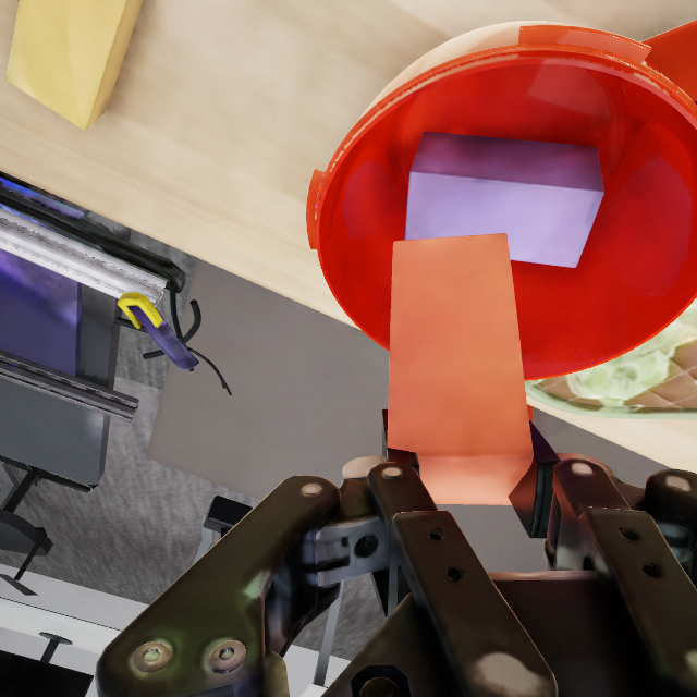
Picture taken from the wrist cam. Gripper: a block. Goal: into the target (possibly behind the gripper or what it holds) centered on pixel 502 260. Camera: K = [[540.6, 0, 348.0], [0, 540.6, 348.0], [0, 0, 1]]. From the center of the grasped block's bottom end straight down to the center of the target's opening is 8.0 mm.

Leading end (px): (449, 273)
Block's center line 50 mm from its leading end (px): (455, 397)
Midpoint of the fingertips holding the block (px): (447, 437)
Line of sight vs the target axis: 39°
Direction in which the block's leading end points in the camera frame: [0.07, -0.83, 0.55]
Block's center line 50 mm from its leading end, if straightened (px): (438, 383)
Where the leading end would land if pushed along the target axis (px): (450, 258)
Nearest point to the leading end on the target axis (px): (502, 275)
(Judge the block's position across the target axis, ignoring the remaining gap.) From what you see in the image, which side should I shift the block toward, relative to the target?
The right
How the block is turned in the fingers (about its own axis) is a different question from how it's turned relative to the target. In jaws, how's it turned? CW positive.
-9°
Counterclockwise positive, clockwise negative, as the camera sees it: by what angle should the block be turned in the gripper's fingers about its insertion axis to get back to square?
-9°
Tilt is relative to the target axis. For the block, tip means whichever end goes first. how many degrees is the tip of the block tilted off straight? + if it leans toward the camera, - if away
+8°
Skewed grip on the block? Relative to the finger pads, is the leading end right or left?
Right
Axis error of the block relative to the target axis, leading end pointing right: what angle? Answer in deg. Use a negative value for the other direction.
-6
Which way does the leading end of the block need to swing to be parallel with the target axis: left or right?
Right
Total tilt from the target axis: 10°
